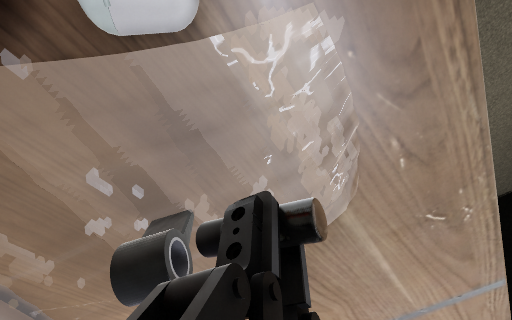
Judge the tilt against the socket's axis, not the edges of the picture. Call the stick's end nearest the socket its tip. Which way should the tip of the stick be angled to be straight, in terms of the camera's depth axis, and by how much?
Toward the camera, 22°

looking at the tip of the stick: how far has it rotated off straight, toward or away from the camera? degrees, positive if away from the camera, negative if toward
+22°

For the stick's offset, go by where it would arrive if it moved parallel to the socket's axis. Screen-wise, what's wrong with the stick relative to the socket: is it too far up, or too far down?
It's too far up on the screen.

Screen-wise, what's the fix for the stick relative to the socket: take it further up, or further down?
Take it further down on the screen.

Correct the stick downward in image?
Yes

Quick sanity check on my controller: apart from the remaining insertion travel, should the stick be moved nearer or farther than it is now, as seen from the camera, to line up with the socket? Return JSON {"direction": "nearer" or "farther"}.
{"direction": "farther"}

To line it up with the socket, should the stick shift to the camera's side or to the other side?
the other side

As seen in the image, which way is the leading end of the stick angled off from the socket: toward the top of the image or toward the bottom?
top
